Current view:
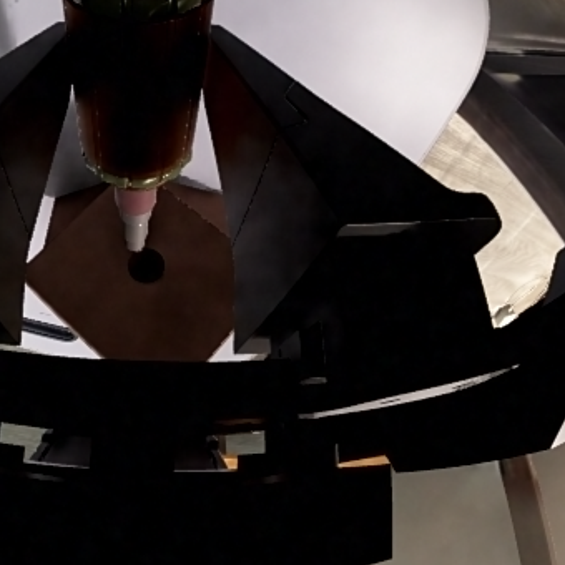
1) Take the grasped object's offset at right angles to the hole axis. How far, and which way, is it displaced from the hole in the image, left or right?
4.6 mm left
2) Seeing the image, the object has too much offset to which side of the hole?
The left
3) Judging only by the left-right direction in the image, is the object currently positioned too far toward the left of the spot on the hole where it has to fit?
Yes
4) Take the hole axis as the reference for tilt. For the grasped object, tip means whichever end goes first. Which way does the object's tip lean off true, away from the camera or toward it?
Toward
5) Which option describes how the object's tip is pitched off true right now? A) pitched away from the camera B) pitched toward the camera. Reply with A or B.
B
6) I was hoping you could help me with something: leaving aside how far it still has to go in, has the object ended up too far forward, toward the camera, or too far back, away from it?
back
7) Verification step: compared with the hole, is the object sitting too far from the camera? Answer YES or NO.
YES
